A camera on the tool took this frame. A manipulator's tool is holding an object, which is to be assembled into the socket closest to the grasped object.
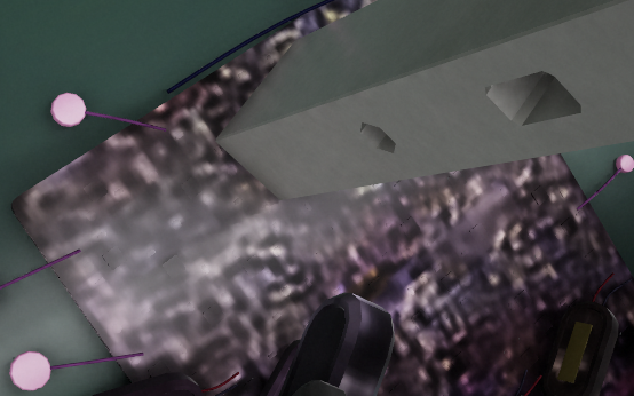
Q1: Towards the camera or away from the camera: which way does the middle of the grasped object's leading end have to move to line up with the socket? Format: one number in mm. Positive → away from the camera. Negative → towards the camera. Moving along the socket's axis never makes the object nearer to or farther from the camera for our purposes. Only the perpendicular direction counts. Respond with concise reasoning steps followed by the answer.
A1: Leading end at (363, 299), socket at (531, 99)
Gap along the axis ≈ 29.5 mm
Pushed straight in, it lands at (518, 77)
Its miss has a component of 11.5 px towards the camera
Scale that way ≈ 4.91 px/mm
Offset = 11.5 / 4.91 = 2.3 mm
Final answer: 2.3

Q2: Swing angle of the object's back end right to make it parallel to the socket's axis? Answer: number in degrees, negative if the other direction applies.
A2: -14

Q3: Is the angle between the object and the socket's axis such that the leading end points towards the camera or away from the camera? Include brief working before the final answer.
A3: If it were straight, the object would be seen about 74° from end-on
It's seen about 83° from end-on
Its back end leans 83 - 74 = 9° away from the camera, so its leading end points towards the camera
Final answer: towards

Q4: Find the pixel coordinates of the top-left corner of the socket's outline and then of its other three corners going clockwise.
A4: (480, 88), (548, 69), (586, 111), (516, 126)

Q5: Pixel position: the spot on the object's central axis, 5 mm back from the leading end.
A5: (344, 348)

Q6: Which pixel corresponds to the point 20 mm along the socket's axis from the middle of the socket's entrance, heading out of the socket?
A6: (431, 244)

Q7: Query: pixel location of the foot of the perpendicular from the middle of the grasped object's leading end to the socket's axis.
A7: (380, 319)

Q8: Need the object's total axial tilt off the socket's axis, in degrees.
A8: 16
